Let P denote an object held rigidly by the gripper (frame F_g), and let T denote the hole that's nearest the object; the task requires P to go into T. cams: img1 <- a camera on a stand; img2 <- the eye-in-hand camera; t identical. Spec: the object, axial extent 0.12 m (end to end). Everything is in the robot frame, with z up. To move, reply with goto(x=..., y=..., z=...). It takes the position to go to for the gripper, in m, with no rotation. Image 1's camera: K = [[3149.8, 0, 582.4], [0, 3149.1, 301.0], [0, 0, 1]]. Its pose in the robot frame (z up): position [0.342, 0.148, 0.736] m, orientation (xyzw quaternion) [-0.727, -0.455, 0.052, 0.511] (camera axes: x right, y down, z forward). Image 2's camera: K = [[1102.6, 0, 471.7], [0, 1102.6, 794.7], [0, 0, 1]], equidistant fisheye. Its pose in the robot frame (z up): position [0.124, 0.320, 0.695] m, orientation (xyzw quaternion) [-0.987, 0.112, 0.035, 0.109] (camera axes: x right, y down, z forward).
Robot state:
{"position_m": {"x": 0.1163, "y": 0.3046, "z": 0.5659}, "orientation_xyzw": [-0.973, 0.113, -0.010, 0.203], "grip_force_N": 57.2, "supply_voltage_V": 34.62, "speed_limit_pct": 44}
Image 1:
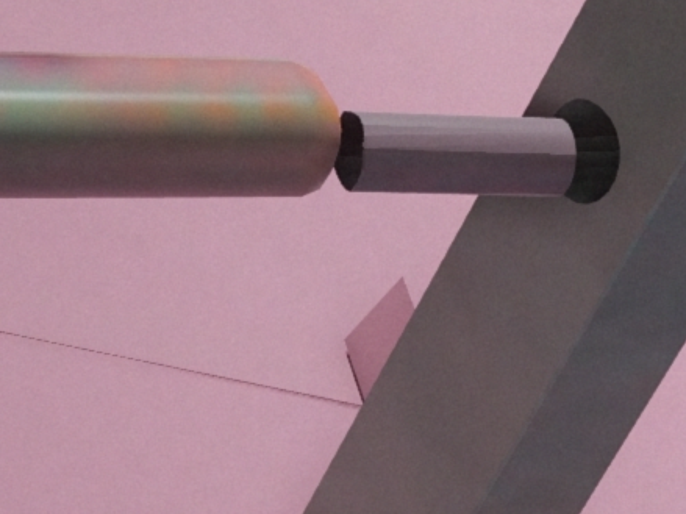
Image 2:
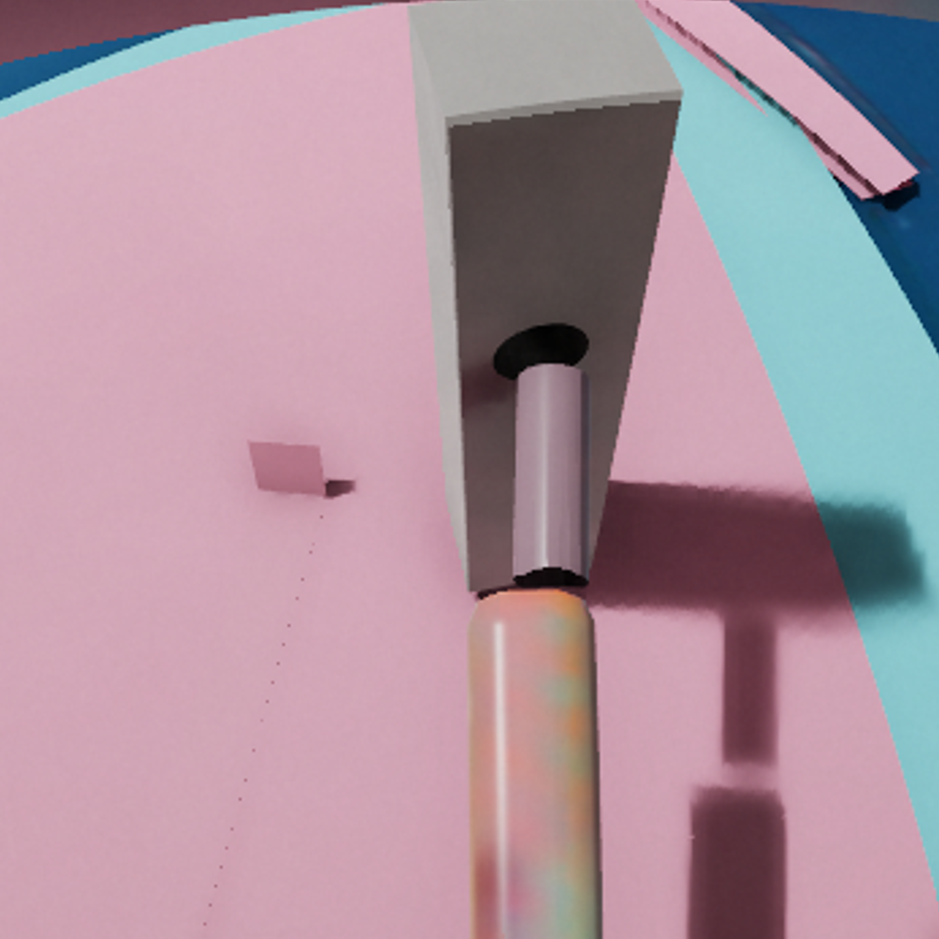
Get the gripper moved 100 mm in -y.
goto(x=0.1163, y=0.2046, z=0.5659)
